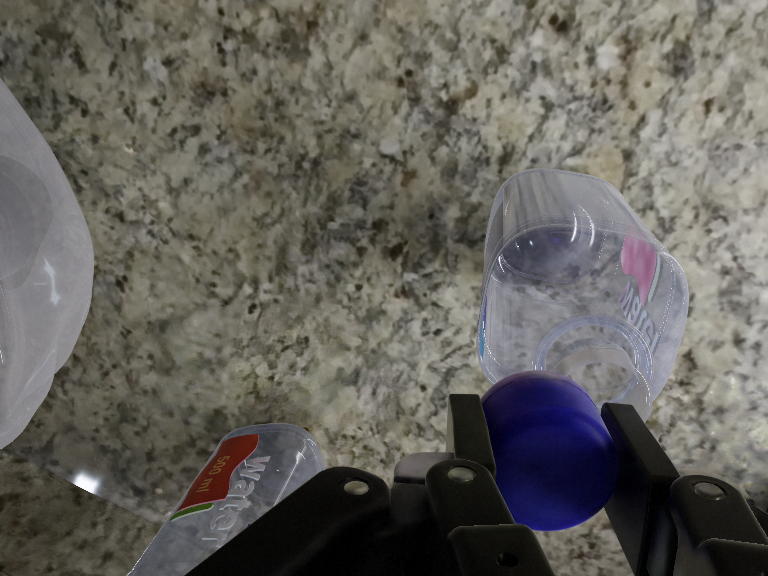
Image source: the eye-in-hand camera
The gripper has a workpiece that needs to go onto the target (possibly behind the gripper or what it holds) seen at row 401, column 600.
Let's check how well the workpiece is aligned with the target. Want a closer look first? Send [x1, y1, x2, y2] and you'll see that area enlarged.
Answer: [290, 136, 730, 576]
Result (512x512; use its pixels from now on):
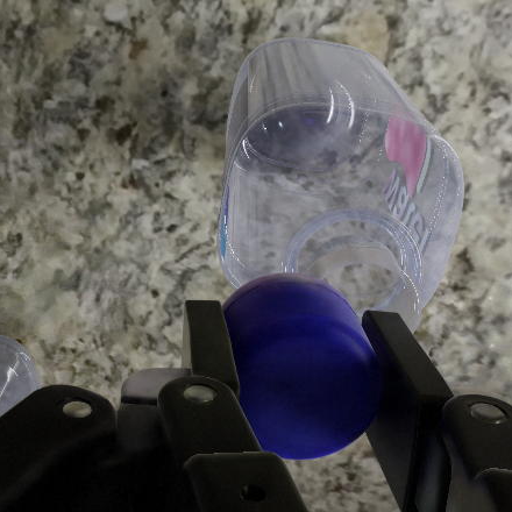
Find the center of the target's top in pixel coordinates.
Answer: (361, 309)
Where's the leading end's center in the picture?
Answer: (284, 341)
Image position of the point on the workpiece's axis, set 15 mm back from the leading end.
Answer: (296, 377)
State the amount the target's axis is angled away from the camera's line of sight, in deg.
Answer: 29°
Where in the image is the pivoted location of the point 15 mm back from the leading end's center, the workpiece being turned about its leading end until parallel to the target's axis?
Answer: (288, 381)
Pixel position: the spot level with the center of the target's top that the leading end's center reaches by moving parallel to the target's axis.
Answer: (281, 312)
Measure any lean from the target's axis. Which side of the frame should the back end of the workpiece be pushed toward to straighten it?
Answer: Left
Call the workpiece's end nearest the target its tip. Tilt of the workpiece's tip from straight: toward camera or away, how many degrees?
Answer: Away, 2°
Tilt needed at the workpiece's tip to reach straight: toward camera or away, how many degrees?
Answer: Toward, 2°
